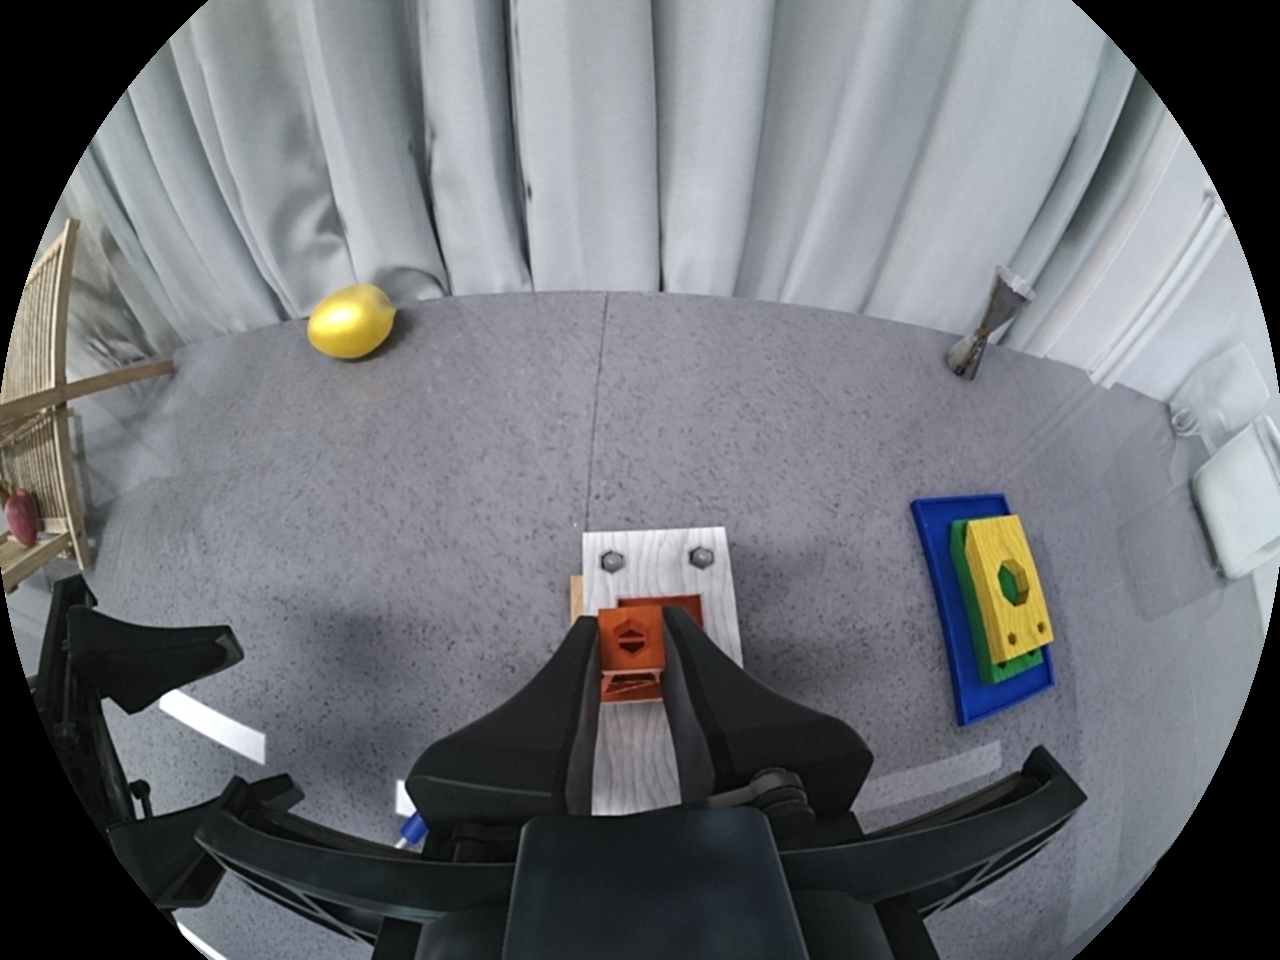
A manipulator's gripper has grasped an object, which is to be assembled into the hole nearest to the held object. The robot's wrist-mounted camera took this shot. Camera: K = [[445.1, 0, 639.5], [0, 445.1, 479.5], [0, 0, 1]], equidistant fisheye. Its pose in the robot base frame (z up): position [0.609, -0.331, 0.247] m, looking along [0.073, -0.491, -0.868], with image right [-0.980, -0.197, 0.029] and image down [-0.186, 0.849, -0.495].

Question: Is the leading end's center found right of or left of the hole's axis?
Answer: left
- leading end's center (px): (630, 660)
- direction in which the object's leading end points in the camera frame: [-0.02, 0.52, 0.85]
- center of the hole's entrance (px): (662, 636)

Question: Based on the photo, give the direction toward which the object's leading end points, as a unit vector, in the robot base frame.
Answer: [-0.01, 0.03, -1.00]
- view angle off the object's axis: 8°
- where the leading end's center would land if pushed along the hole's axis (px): (630, 660)

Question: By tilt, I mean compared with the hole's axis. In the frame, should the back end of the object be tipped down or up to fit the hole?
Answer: down

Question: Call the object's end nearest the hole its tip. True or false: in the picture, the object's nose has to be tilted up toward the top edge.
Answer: True

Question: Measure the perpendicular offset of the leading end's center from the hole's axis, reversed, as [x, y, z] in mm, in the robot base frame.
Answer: [-9.3, -10.8, 0.0]

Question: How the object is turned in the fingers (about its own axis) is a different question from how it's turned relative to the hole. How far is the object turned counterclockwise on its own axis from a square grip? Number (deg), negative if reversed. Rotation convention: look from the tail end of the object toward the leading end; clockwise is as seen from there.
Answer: 1

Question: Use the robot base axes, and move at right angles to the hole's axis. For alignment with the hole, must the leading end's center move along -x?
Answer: yes
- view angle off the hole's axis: 11°
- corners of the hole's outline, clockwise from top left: (616, 596), (702, 591), (710, 676), (619, 683)

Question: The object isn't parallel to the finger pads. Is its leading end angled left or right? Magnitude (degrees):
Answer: 0°

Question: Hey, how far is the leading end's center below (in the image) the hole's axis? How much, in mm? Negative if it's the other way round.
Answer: 8.7

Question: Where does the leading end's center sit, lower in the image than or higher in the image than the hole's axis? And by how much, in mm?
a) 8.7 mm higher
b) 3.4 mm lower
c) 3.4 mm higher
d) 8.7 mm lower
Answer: d

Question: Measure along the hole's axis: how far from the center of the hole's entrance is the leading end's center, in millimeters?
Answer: Unclear from nearly end-on: about 0 to 5 mm. A side view would settle it.
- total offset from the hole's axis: 14.3 mm
